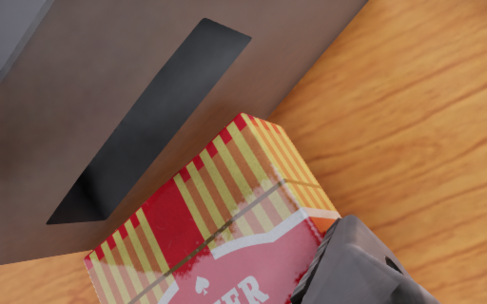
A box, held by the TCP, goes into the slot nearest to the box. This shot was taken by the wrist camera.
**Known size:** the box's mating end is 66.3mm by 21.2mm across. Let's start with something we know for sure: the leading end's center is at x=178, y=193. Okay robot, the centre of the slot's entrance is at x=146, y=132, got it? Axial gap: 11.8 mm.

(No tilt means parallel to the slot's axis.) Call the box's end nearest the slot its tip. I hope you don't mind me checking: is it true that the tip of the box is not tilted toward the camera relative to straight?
Yes

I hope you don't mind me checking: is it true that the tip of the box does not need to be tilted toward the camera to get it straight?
No

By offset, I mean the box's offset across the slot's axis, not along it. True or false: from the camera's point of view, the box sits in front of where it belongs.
False

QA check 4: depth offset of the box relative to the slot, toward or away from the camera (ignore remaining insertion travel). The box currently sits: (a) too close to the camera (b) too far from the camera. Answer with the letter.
b

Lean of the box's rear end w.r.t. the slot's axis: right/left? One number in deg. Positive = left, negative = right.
10

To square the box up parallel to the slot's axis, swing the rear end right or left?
right
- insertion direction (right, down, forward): [-0.62, -0.69, 0.36]

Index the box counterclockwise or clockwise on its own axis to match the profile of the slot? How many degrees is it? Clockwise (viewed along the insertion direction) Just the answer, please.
1 degree counterclockwise
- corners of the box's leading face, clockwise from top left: x=79, y=259, x=240, y=109, x=280, y=124, x=130, y=258
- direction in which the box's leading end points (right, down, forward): [-0.47, -0.77, 0.44]
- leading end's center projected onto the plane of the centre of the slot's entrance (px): x=154, y=163
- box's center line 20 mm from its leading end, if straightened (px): x=221, y=246
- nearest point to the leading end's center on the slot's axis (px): x=172, y=164
